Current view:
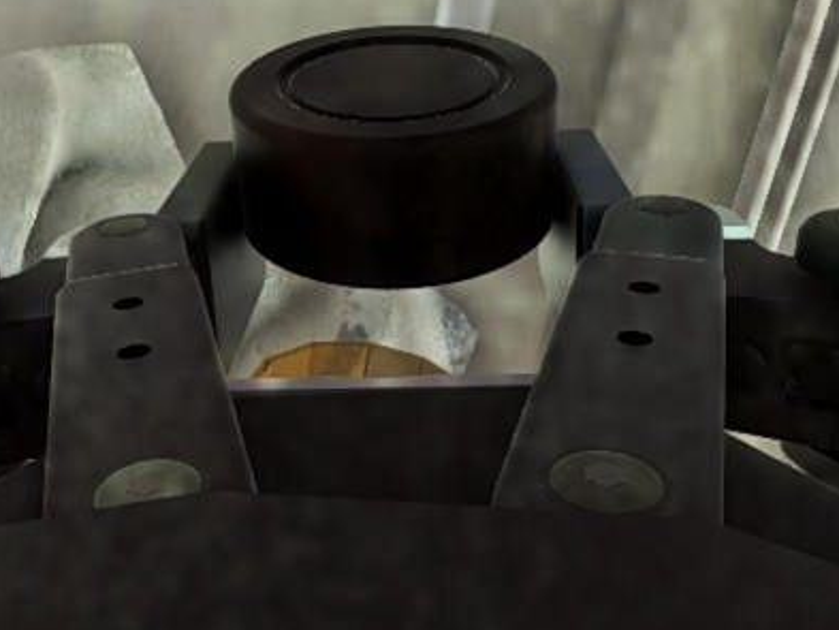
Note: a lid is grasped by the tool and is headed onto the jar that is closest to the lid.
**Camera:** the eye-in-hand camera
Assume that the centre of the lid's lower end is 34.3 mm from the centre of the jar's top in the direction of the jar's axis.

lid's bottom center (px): [398, 206]
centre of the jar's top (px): [365, 406]
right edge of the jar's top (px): [488, 427]
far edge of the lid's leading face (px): [407, 141]
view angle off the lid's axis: 62°
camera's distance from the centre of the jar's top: 16.6 cm
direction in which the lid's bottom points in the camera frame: [0.04, 0.88, 0.48]
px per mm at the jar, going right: 6.5
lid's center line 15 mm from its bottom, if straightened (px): [414, 105]
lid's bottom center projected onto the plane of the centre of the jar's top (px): [365, 406]
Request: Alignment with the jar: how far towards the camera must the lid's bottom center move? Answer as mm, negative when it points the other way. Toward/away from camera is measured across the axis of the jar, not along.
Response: 0
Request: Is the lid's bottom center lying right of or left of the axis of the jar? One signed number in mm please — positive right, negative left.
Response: 0
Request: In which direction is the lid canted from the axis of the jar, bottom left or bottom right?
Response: right
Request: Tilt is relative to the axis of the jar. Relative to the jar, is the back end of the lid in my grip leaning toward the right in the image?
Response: No
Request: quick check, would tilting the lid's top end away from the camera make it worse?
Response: no
